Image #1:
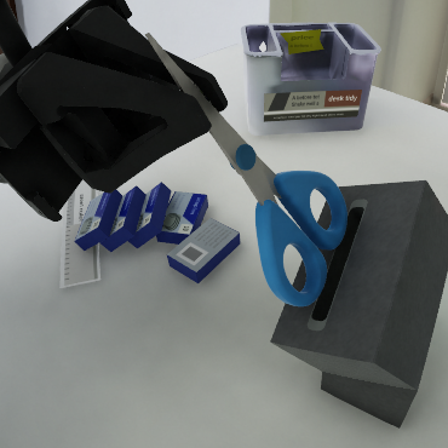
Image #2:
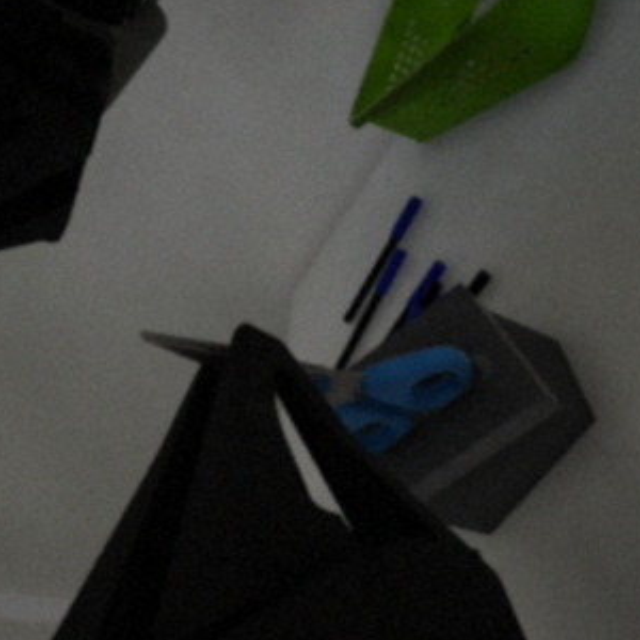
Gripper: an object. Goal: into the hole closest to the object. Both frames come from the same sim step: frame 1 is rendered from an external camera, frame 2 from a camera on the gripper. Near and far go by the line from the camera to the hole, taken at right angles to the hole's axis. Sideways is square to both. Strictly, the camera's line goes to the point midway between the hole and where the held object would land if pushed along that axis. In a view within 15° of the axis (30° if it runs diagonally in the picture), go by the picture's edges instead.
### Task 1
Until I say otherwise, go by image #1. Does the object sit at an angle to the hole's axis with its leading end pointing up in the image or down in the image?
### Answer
down

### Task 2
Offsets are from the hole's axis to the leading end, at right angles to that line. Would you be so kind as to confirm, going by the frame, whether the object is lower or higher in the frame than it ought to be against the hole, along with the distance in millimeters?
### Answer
Lower, 3.4 mm

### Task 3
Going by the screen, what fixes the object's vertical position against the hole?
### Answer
Bring it higher

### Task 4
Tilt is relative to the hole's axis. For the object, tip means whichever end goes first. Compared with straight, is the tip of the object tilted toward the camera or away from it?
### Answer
The tip is tilted 2° away from the camera.

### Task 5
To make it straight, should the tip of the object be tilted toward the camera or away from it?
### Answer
The tip should be tilted 2° toward the camera.

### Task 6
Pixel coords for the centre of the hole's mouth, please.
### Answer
(338, 260)

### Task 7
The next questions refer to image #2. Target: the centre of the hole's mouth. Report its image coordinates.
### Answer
(417, 411)

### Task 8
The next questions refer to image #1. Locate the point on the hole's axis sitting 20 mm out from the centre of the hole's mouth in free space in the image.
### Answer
(316, 239)

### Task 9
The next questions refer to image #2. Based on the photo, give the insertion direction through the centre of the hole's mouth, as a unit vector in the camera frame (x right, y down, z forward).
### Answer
[0.46, 0.28, 0.84]

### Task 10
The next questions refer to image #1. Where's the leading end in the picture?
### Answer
(329, 261)

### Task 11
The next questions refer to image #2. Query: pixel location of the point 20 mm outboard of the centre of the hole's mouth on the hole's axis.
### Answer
(398, 406)

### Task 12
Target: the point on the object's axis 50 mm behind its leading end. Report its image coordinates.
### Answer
(356, 393)

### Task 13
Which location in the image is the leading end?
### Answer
(421, 411)

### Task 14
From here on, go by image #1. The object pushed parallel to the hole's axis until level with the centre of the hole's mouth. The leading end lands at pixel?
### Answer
(333, 265)

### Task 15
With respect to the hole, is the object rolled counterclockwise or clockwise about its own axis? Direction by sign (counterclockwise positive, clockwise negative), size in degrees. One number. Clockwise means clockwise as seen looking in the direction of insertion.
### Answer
0

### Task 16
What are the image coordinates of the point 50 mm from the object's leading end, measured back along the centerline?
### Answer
(273, 196)

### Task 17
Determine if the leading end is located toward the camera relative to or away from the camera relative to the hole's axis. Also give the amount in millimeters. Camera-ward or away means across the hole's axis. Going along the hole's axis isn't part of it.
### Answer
away, 0.7 mm

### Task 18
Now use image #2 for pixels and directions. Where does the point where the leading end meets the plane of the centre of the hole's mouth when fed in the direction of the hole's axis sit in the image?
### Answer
(425, 412)
